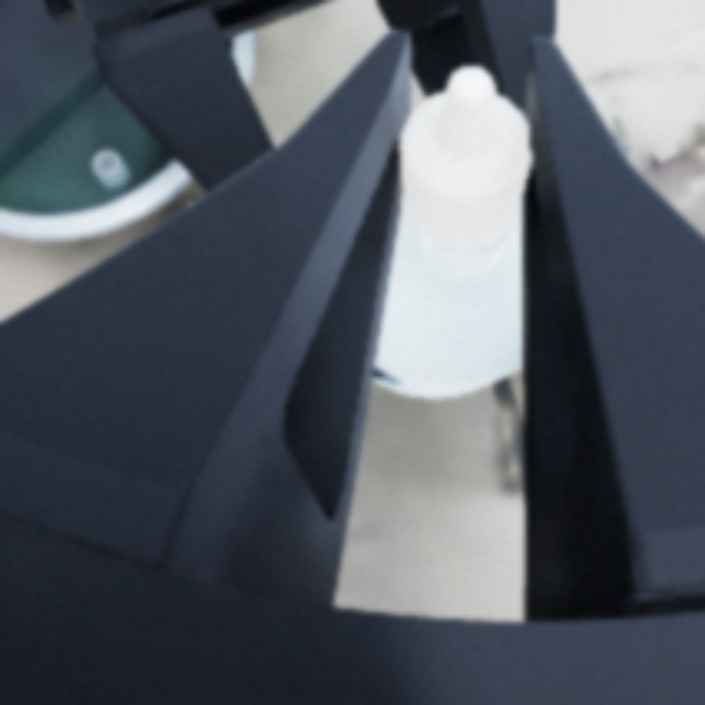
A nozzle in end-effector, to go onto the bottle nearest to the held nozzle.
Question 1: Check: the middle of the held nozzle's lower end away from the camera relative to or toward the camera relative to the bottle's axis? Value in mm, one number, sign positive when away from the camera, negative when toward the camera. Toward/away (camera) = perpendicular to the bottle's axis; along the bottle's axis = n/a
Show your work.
Lower end at (463,190), bottle at (473,214)
Gap along the axis ≈ 1.9 mm
Pushed straight on, it lands at (461,194)
Its miss has a component of 15.5 px away from the camera
Scale that way ≈ 6.36 px/mm
Offset = 15.5 / 6.36 = 2.4 mm
So: 2.4
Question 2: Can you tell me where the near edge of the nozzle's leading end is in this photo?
(443,243)
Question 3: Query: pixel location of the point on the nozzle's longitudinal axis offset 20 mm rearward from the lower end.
(463,137)
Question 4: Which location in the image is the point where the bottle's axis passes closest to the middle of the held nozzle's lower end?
(474,210)
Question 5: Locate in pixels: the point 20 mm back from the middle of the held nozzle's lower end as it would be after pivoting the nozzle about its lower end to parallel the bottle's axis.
(480,137)
